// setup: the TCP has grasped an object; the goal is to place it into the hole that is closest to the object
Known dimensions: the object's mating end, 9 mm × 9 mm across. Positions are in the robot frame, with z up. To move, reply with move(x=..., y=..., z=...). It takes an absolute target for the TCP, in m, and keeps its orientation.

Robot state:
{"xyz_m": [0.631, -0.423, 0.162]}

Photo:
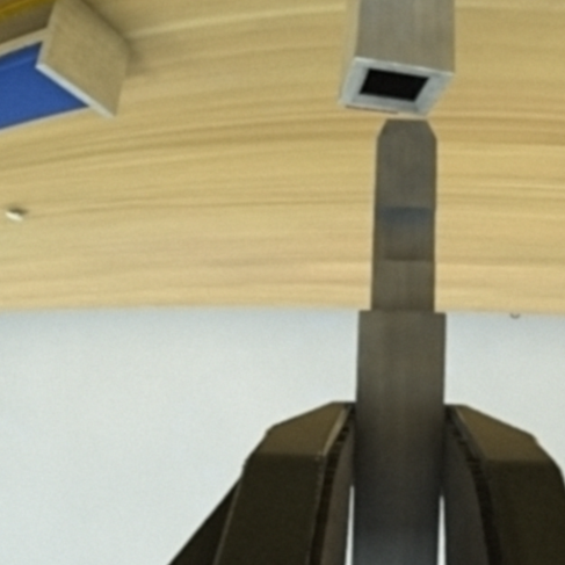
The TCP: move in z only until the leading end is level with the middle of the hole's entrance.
move(x=0.631, y=-0.423, z=0.157)
